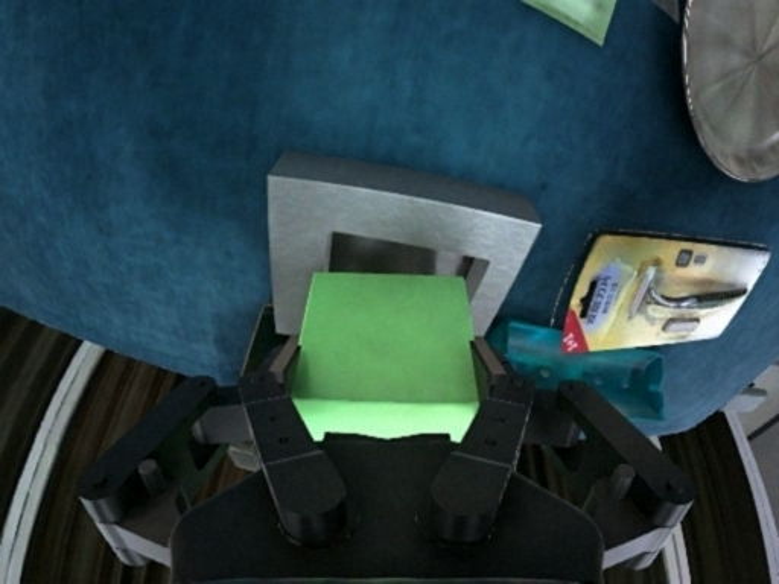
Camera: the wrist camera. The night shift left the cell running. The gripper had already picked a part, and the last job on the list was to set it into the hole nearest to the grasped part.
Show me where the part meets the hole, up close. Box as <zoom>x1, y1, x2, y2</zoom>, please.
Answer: <zoom>260, 160, 570, 470</zoom>
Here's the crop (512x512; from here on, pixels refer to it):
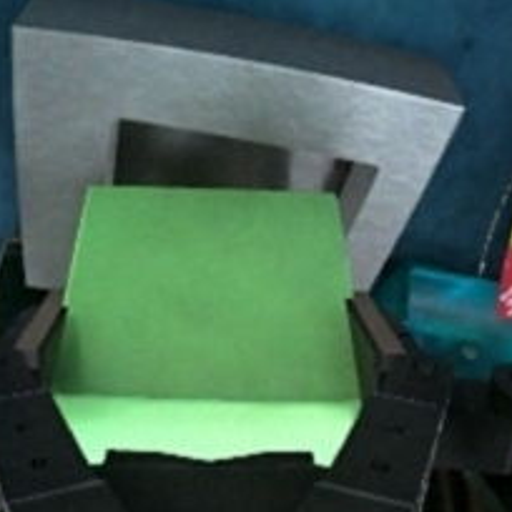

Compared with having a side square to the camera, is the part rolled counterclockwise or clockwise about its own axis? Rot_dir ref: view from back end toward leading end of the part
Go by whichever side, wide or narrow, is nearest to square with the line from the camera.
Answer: Counterclockwise

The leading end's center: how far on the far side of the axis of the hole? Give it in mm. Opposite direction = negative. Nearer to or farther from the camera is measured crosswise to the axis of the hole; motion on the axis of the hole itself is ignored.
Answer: 10.4

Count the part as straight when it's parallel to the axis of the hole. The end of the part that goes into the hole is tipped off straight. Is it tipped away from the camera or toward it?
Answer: toward

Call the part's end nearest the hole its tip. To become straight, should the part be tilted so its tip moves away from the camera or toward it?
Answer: It should be tilted so its tip moves away from the camera.

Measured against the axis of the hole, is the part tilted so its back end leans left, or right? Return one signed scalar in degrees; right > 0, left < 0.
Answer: -0.1

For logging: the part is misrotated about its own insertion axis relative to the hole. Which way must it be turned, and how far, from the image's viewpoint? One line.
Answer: clockwise 9.3 degrees

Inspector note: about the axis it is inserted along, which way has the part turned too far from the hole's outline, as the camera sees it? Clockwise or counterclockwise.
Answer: counterclockwise
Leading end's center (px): (209, 256)
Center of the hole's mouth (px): (226, 226)
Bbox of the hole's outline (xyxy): [99, 116, 382, 306]
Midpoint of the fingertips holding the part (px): (209, 326)
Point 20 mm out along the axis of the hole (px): (224, 275)
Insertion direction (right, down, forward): [0.04, -0.70, 0.72]
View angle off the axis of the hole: 44.9°
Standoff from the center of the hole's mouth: 3.5 mm
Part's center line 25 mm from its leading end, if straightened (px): (205, 320)
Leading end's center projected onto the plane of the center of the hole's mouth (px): (210, 248)
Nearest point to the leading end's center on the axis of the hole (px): (226, 234)
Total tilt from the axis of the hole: 1.7°
